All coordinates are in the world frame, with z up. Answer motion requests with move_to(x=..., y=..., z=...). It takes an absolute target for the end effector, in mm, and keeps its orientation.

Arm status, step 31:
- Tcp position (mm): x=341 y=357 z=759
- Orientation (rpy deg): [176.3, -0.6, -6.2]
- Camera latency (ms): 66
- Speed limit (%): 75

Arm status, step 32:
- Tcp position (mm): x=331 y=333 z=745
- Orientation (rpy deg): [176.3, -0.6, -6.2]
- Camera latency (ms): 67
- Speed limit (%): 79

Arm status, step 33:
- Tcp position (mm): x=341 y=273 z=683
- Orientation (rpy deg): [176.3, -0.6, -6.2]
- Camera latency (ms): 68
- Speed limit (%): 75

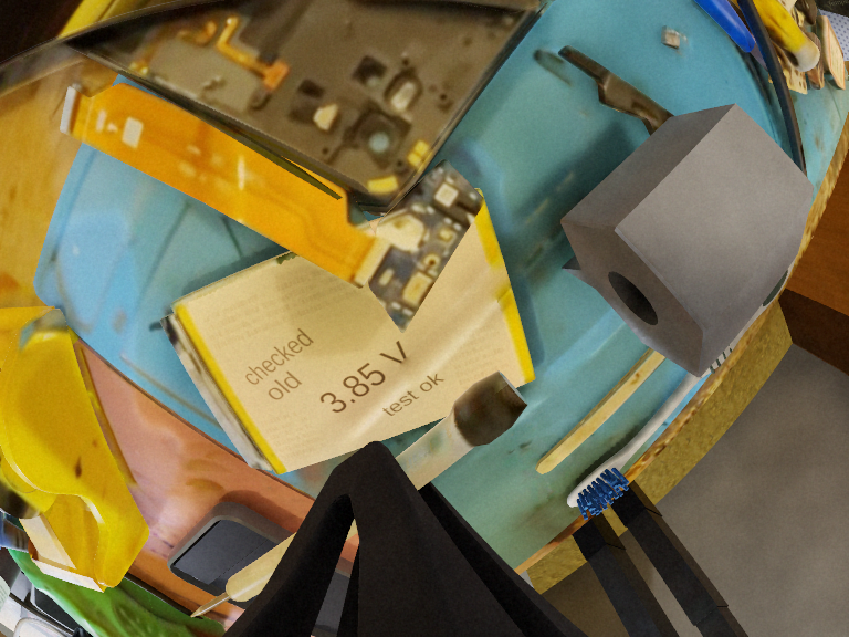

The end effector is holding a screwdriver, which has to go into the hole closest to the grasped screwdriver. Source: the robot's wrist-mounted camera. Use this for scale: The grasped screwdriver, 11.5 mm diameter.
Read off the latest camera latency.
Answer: 68 ms
